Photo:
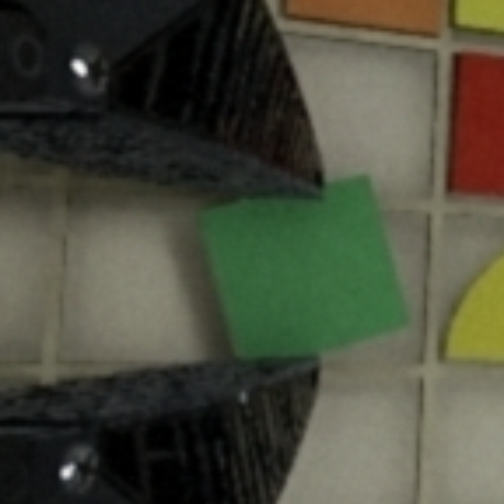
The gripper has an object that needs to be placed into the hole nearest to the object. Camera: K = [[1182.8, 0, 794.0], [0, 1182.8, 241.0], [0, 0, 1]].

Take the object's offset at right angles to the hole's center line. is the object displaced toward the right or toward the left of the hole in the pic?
toward the left
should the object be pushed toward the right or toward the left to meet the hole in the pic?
toward the right
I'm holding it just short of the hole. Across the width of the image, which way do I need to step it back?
To the right.
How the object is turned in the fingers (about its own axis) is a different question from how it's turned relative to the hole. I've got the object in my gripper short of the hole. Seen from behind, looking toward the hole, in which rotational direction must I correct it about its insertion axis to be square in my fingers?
Clockwise
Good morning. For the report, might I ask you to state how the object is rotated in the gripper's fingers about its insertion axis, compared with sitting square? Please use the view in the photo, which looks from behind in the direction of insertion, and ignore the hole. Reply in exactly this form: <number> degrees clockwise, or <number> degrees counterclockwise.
16 degrees counterclockwise
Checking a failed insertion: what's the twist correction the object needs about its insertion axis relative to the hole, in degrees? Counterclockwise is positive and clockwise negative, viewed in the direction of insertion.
-18°
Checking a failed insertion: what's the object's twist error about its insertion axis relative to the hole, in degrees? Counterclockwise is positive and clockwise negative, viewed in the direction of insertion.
18°
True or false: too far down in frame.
False
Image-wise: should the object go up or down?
Down
